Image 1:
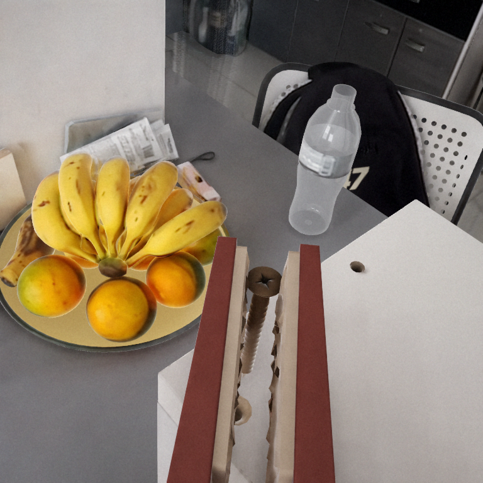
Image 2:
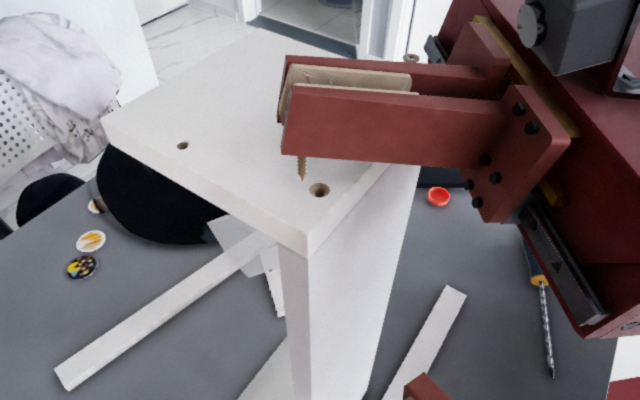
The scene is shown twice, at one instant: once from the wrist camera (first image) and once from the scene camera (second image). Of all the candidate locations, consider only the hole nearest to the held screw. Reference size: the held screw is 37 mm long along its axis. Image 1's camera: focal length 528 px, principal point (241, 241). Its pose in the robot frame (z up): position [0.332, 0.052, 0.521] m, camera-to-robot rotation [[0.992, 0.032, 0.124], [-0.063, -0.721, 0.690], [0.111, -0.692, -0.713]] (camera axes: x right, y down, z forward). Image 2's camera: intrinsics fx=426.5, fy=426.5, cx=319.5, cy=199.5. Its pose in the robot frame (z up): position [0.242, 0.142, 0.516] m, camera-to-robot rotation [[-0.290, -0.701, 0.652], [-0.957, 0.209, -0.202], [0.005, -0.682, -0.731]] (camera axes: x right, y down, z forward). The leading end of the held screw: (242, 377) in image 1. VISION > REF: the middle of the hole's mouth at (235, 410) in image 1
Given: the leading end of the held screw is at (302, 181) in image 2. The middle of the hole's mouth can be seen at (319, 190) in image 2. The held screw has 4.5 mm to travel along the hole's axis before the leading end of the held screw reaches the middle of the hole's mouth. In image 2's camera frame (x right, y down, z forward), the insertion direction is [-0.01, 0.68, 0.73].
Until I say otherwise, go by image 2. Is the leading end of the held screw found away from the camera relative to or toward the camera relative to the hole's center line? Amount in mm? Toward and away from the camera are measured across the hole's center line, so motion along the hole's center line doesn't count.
0 mm
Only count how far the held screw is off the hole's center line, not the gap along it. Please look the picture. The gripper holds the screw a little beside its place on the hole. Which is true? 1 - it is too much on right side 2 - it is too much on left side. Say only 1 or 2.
2
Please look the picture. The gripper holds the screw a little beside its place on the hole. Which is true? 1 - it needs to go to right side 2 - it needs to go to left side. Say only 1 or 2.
1
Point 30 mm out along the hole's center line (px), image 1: (251, 339)
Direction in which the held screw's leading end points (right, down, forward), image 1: [-0.11, 0.69, 0.72]
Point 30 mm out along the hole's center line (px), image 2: (319, 124)
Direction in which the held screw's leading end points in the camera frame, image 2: [-0.01, 0.68, 0.73]
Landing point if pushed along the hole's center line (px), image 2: (302, 190)
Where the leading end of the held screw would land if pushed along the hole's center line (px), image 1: (240, 386)
